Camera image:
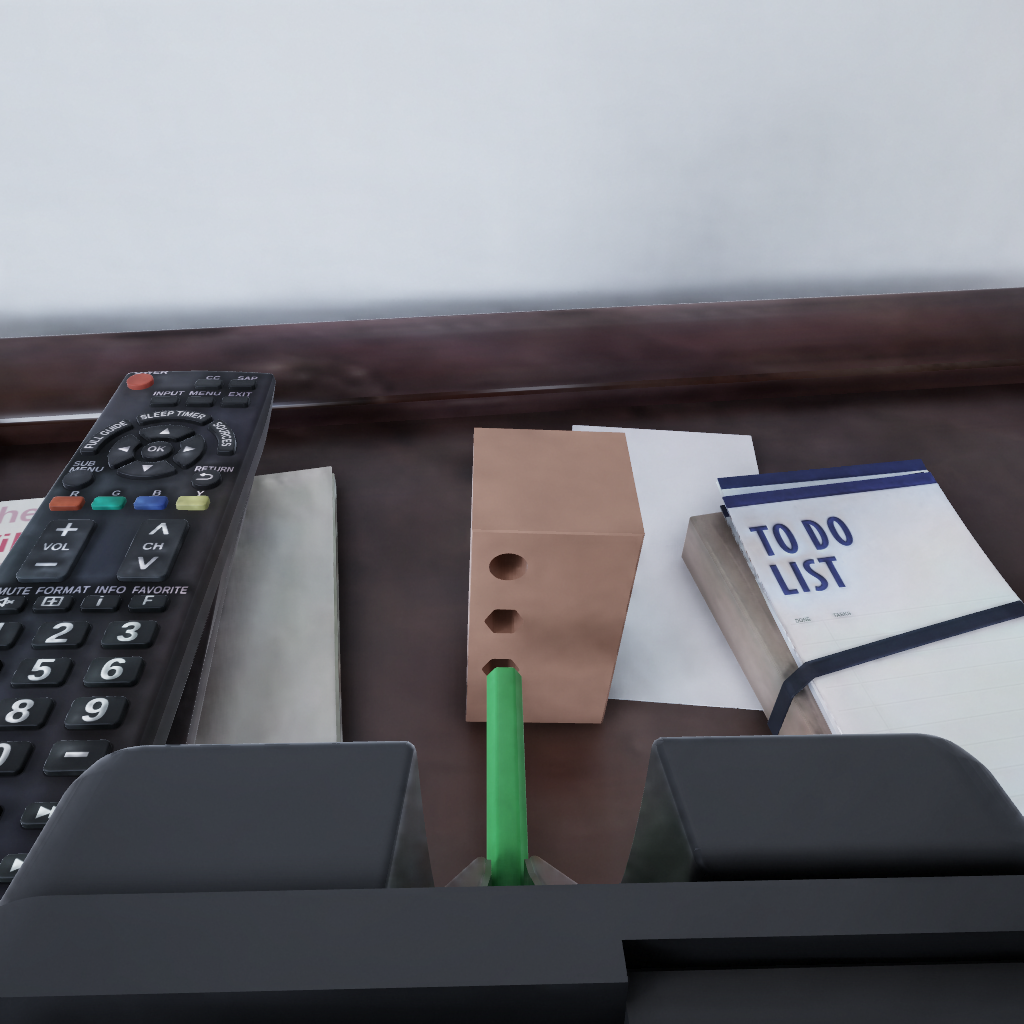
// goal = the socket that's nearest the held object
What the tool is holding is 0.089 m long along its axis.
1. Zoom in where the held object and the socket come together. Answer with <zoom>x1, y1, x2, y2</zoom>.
<zoom>370, 530, 690, 850</zoom>
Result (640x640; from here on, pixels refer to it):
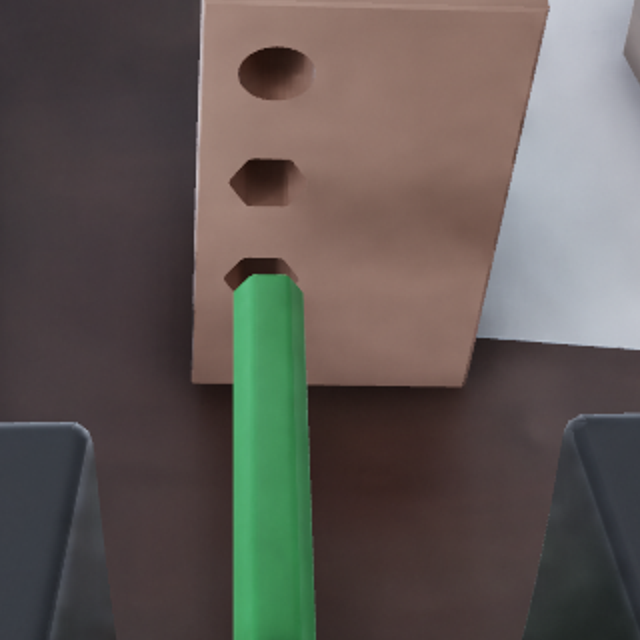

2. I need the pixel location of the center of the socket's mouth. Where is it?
(268, 183)

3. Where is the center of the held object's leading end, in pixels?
(268, 290)

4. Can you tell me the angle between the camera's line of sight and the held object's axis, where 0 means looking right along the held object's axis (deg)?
55 deg

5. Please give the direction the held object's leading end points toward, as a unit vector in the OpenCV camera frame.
[-0.02, -0.69, 0.72]

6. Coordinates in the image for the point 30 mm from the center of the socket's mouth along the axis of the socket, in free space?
(272, 398)

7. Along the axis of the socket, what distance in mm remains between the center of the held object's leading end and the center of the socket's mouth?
18 mm

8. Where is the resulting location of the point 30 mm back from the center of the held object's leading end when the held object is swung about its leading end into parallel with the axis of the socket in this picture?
(272, 540)

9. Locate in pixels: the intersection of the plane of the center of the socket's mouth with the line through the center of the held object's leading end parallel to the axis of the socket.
(266, 164)

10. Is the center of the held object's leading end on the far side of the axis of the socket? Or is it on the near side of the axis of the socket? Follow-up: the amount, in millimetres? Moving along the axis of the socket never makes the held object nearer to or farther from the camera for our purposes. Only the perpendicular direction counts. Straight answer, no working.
Near side, 3 mm

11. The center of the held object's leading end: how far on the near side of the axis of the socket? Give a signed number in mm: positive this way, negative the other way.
3
